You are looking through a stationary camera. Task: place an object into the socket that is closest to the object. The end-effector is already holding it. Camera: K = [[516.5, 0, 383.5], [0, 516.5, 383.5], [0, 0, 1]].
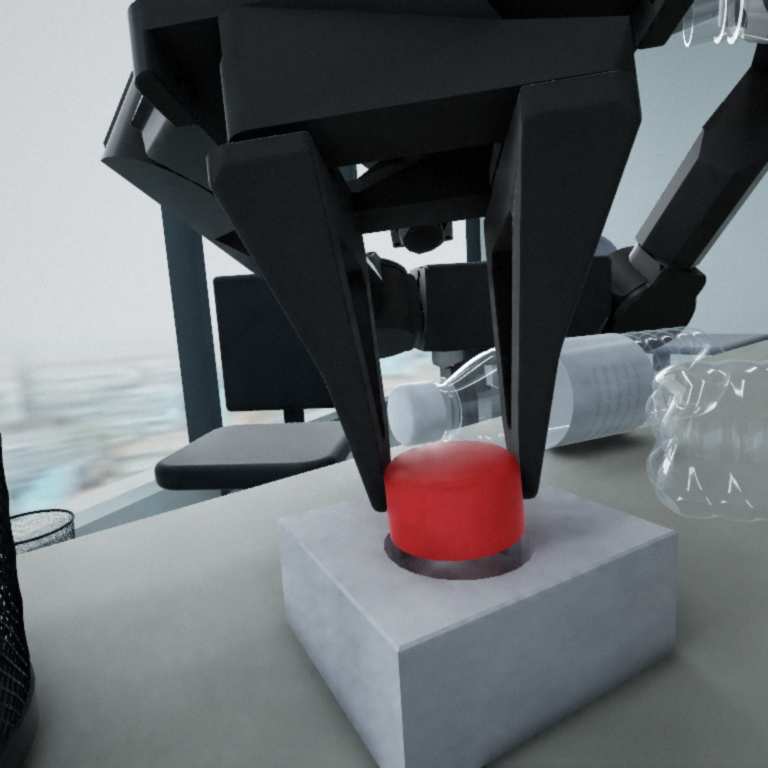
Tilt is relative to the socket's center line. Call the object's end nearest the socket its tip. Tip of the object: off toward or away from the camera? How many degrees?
Away, 2°

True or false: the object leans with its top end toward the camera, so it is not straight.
True

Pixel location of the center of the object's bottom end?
(456, 526)

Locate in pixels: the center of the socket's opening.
(457, 541)

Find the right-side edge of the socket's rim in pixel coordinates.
(534, 540)

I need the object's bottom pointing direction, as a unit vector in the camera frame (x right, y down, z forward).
[0.12, 0.98, 0.17]

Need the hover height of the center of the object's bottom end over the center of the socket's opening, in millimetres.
3.3

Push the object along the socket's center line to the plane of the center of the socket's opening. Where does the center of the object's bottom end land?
(457, 539)
